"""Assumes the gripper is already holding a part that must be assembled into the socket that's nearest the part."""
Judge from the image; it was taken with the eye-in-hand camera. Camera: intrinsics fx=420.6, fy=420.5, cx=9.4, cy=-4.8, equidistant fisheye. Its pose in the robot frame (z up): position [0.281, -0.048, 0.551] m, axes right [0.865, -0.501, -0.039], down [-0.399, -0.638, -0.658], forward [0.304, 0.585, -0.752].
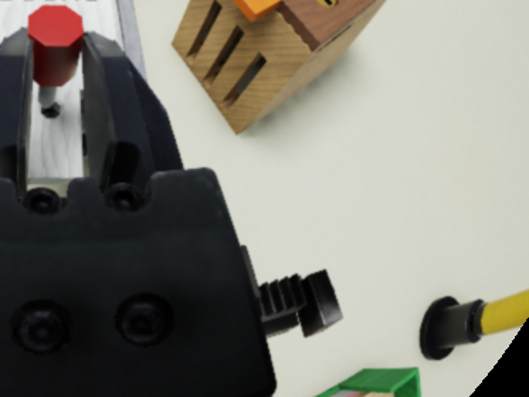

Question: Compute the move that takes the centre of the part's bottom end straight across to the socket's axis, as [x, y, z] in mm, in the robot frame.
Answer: [3.1, 0.7, 0.0]
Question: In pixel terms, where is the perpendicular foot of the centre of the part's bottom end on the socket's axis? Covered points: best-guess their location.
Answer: (52, 99)
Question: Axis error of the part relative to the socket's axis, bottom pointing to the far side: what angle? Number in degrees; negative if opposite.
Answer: -4
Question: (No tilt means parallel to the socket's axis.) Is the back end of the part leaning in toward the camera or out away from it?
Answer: away
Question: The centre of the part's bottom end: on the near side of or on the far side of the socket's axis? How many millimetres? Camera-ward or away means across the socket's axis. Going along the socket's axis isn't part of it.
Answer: near side, 2.4 mm
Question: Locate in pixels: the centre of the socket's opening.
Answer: (51, 108)
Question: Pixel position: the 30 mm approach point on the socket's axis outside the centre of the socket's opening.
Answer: (55, 65)
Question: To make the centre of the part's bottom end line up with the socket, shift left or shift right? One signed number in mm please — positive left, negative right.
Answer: -2.0
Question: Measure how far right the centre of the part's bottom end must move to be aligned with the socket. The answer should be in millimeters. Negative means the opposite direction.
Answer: 2.0
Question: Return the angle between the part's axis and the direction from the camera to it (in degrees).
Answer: 30°
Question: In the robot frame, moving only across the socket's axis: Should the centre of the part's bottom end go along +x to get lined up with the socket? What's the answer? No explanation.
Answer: yes
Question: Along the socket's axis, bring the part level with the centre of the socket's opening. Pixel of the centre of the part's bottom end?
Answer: (45, 113)
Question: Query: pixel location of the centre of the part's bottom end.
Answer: (45, 104)
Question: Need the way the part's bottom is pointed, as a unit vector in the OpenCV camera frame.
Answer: [0.00, 0.71, 0.71]
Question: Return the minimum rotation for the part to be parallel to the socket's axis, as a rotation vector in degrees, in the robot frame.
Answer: [2, -4, 0]
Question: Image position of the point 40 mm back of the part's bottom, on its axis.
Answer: (54, 31)
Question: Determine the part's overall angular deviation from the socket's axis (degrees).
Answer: 4°
